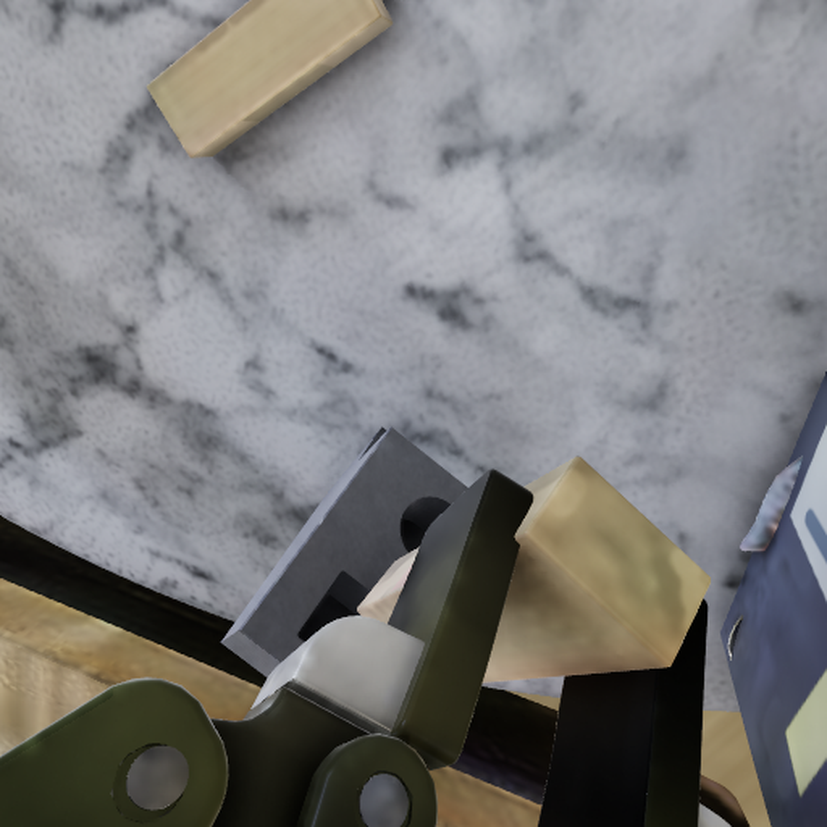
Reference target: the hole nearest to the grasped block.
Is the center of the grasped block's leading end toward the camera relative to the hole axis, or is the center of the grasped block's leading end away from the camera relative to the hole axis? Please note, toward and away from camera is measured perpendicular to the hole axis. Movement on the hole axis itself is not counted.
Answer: Away

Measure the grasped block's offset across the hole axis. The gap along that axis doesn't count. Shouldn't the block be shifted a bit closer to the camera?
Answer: Yes

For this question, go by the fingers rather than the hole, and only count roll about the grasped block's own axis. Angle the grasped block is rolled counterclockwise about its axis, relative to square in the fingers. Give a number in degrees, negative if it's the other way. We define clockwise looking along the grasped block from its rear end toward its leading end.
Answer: -12

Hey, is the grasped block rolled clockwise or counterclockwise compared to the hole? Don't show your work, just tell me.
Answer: Clockwise

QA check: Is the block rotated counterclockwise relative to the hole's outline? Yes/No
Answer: No

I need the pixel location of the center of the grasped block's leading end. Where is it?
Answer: (416, 622)

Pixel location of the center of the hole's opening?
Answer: (366, 637)

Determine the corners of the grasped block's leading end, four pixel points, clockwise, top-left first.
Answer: (395, 559), (475, 633), (438, 688), (354, 610)

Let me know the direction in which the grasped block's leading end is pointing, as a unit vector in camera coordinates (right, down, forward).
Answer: [-0.35, 0.37, 0.86]

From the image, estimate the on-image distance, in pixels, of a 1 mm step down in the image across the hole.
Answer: 4.1

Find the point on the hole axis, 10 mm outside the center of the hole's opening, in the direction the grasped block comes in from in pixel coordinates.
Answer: (379, 633)

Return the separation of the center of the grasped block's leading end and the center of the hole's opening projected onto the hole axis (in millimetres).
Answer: 27

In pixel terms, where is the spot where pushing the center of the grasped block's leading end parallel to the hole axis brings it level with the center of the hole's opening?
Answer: (377, 634)
